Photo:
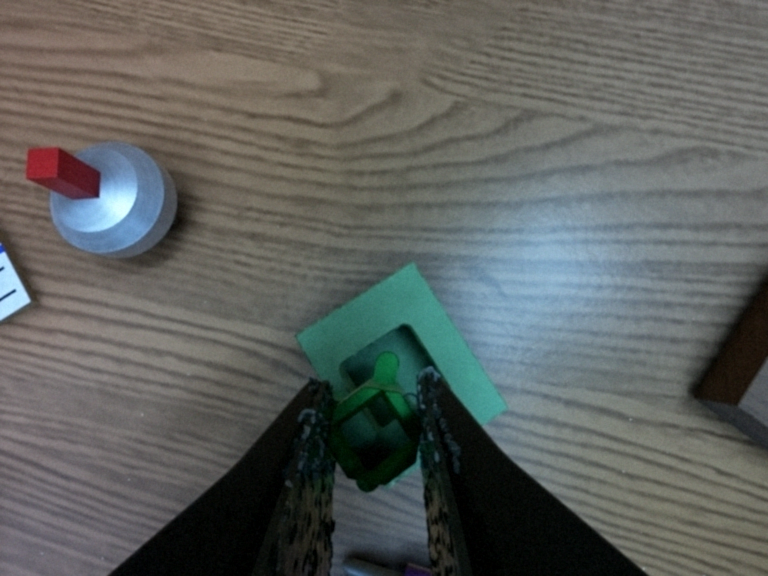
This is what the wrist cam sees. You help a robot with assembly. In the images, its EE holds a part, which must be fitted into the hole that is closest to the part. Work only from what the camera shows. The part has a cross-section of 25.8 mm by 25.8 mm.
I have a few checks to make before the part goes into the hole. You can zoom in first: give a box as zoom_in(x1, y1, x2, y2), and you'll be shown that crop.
zoom_in(250, 210, 570, 530)
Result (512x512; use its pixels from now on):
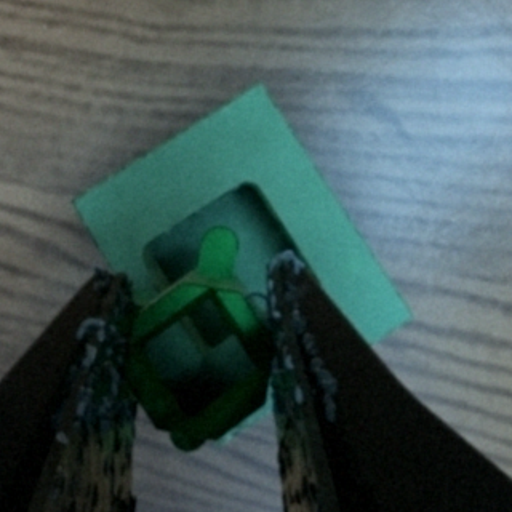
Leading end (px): (209, 316)
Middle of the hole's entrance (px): (231, 271)
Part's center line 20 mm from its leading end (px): (205, 330)
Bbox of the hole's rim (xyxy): [135, 175, 328, 372]
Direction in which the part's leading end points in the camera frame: [0.02, 0.17, 0.98]
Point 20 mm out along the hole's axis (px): (231, 281)
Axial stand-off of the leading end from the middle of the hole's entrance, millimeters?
Can't tell exactly from nearly end-on: roughly 0 to 11 mm. A side view would help.
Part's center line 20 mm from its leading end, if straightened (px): (205, 335)
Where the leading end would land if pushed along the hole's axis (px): (210, 311)
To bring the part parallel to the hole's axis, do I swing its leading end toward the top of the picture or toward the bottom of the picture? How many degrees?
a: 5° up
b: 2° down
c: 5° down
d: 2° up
d
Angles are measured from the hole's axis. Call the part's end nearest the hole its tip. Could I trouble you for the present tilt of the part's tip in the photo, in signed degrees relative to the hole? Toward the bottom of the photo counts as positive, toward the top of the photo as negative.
+2°
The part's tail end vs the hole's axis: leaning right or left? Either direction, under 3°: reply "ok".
ok
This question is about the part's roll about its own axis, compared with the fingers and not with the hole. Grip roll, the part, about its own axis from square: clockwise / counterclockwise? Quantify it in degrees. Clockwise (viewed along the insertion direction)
32° counterclockwise
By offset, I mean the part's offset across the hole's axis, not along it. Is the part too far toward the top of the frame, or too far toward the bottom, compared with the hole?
Too far toward the bottom
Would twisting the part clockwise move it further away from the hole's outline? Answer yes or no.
No
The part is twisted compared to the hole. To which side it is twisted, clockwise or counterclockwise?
Counterclockwise
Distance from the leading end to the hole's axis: 9.0 mm
